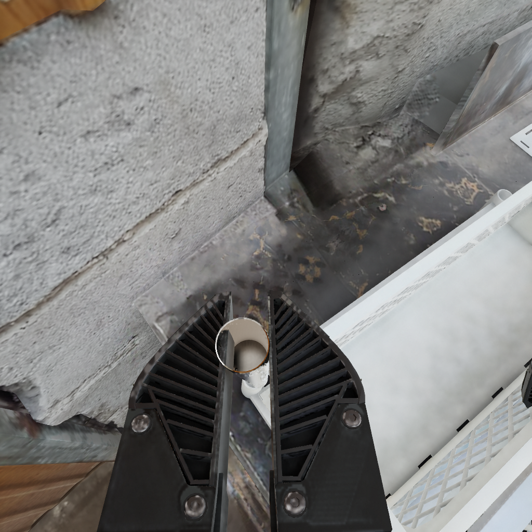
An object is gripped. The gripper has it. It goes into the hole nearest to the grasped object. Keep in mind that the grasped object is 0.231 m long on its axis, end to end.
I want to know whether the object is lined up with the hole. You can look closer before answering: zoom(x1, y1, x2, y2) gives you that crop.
zoom(190, 350, 290, 450)
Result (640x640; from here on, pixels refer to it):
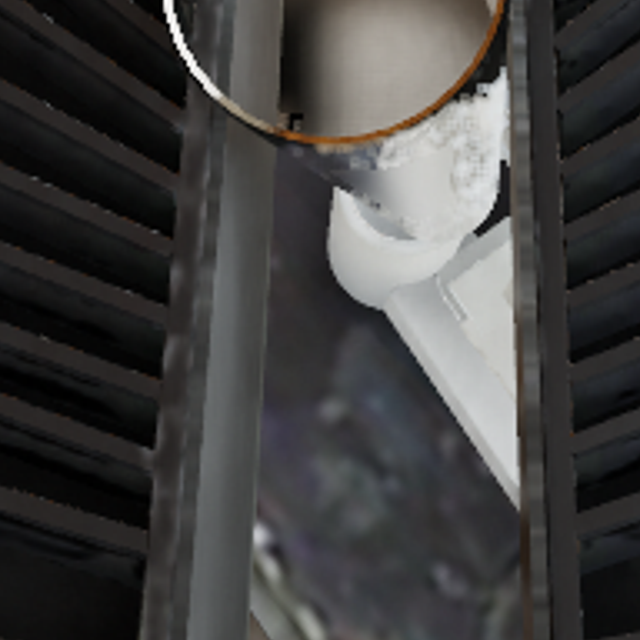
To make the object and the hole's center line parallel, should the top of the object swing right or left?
Right
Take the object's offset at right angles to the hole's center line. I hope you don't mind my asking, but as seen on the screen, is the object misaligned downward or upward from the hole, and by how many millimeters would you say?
Downward, 5 mm
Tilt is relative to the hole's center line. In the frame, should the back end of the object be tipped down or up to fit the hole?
up
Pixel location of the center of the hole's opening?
(407,181)
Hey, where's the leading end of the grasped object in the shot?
(438,179)
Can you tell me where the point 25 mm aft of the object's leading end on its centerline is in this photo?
(434,171)
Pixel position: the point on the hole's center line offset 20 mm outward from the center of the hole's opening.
(414,152)
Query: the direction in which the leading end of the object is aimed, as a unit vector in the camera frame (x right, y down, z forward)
[0.00, 0.31, 0.95]
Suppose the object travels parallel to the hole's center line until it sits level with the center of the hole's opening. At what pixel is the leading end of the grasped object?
(426,219)
